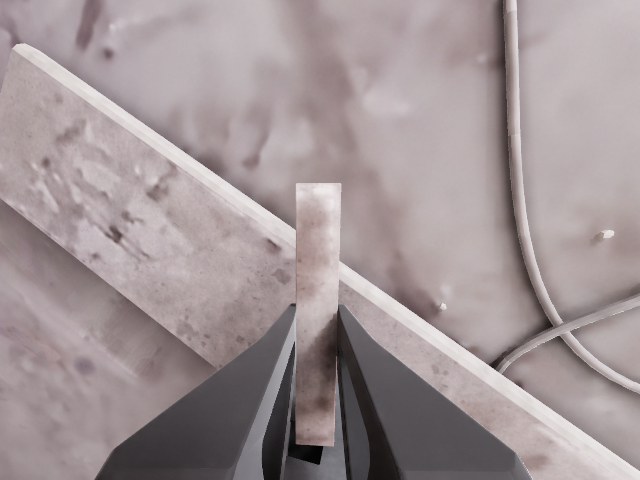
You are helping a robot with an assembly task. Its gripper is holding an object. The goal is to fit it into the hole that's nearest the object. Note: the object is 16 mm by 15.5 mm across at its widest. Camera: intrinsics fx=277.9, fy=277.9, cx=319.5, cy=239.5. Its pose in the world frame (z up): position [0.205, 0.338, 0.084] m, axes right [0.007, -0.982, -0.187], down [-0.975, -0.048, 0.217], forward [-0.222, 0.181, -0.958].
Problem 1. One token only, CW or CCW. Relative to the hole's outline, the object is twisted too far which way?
CCW

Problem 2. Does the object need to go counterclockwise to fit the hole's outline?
No

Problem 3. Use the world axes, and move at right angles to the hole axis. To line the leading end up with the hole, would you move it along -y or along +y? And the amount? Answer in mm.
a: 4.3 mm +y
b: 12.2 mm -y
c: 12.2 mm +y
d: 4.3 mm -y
a

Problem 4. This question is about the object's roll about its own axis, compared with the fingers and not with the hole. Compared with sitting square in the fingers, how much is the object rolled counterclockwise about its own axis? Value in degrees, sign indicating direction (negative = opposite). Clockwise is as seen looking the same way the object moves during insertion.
-2

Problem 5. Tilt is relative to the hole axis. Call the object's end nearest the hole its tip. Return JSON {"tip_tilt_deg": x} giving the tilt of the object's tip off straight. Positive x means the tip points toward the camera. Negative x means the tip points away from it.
{"tip_tilt_deg": 4}

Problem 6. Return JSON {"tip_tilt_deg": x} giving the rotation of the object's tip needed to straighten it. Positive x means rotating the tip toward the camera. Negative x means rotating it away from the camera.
{"tip_tilt_deg": -4}

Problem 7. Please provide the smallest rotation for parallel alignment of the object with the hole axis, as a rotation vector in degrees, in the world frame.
[0, -3, -6]

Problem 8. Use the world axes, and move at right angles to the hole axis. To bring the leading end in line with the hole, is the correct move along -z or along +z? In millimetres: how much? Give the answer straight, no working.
+z, 0.7 mm
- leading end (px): (315, 430)
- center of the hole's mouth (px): (304, 440)
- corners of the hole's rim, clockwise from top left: (291, 420), (326, 429), (319, 465), (279, 453)
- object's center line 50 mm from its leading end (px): (317, 324)
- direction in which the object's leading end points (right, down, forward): [-0.02, 0.99, 0.17]
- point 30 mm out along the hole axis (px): (311, 384)
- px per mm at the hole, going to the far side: 2.1
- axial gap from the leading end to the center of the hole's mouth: 6.4 mm
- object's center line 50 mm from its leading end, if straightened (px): (329, 329)
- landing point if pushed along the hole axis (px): (314, 441)
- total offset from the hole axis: 4.3 mm
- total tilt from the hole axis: 7 degrees
